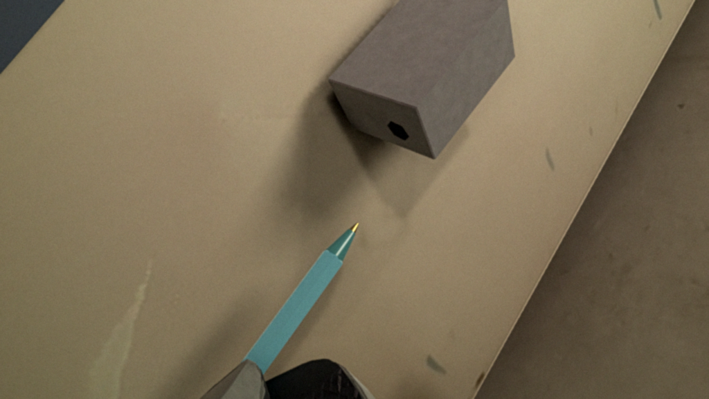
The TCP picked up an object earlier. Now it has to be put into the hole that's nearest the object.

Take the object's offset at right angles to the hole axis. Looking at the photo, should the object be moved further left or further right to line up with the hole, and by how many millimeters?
Further left, 9 mm
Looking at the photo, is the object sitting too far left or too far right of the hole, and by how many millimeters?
Too far right, 9 mm
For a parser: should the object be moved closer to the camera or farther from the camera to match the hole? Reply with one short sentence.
It should be moved closer to the camera.
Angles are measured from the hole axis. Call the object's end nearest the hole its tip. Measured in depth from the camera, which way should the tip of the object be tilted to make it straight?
Toward the camera
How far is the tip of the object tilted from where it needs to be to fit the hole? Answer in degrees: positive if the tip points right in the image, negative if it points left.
-2°
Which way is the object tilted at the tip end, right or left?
Left
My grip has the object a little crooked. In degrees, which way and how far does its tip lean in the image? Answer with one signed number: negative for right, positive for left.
2°
